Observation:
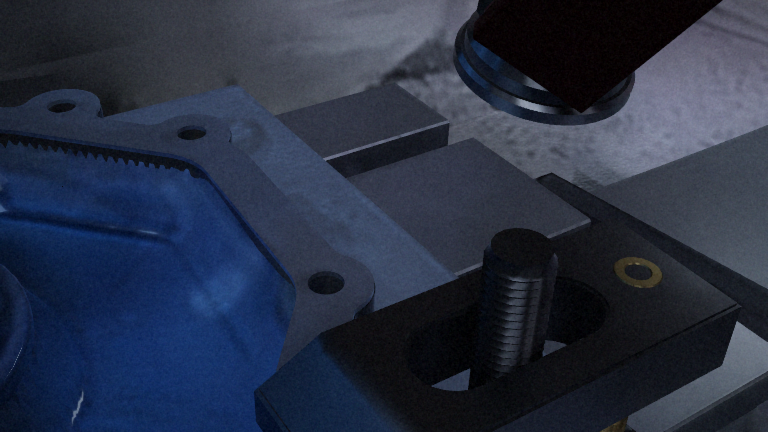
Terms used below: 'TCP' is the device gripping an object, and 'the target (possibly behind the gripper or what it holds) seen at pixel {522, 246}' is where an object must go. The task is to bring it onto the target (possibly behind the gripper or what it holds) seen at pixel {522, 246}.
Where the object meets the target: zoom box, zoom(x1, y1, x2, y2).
zoom(310, 10, 680, 380)
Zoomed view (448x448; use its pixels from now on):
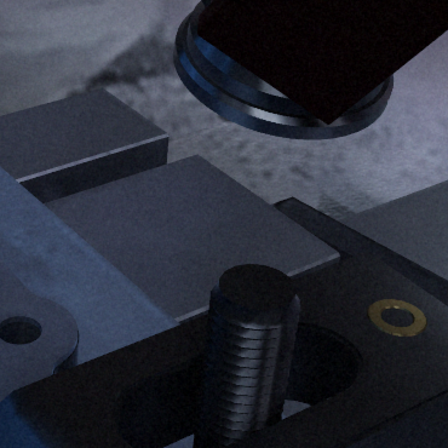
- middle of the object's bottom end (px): [280, 69]
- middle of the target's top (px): [257, 286]
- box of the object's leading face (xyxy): [172, 7, 388, 139]
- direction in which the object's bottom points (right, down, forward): [-0.12, 0.70, 0.70]
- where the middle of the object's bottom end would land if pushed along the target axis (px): [252, 272]

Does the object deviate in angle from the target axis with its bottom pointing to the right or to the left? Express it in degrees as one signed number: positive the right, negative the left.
-7

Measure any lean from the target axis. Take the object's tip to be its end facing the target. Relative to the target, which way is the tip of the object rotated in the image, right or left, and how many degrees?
Left, 7 degrees

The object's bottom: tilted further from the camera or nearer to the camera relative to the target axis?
further

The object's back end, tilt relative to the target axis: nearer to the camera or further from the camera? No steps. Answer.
nearer

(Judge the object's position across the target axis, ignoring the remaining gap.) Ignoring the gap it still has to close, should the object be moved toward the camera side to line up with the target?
Yes
